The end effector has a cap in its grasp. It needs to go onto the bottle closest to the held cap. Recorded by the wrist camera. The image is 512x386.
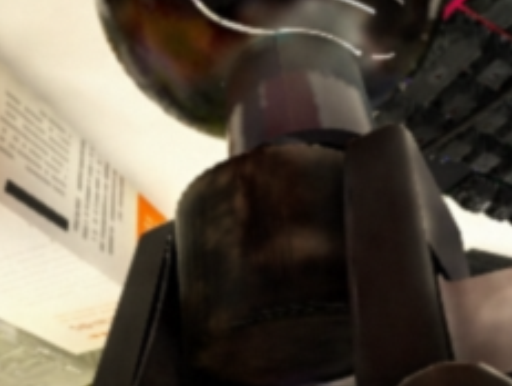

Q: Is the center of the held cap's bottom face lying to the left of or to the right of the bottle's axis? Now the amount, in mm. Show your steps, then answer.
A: Leading end at (280, 209), bottle at (309, 180)
Gap along the axis ≈ 5.9 mm
Pushed straight on, it lands at (275, 173)
Its miss has a component of 32.6 px to the left
Scale that way ≈ 7.31 px/mm
Offset = 32.6 / 7.31 = 4.5 mm
So: 4.5 mm left

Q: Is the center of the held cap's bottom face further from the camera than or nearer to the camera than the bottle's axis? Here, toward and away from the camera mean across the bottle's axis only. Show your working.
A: Leading end at (280, 209), bottle at (309, 180)
Gap along the axis ≈ 5.9 mm
Pushed straight on, it lands at (275, 173)
Its miss has a component of 12.2 px nearer to the camera
Scale that way ≈ 4.25 px/mm
Offset = 12.2 / 4.25 = 2.9 mm
So: nearer
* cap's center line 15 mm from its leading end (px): (296, 314)
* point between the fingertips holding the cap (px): (297, 224)
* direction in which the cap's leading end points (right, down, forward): [-0.17, -0.86, 0.48]
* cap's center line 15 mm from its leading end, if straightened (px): (296, 314)
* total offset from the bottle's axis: 5.3 mm
